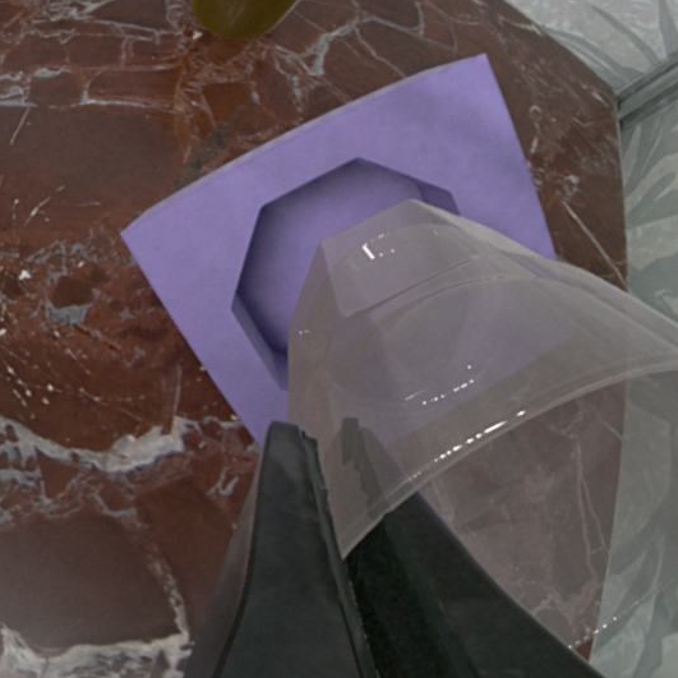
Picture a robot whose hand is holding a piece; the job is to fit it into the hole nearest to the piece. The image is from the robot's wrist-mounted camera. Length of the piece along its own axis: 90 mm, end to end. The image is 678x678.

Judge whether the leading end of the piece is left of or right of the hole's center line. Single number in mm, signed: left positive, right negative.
-10.5

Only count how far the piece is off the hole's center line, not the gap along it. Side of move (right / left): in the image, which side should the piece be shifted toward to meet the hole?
Left
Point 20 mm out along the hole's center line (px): [385, 314]
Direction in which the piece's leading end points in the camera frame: [-0.23, -0.51, 0.83]

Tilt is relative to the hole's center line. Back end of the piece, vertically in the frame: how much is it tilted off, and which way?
9°, down

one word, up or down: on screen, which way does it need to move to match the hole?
up

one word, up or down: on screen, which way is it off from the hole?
down

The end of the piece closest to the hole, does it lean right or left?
It leans right.

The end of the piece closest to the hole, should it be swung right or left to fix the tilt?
It should be swung left.
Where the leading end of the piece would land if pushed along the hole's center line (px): [399, 304]
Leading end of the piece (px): [405, 310]
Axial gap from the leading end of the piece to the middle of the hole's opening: 5.3 mm
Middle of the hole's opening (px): [364, 291]
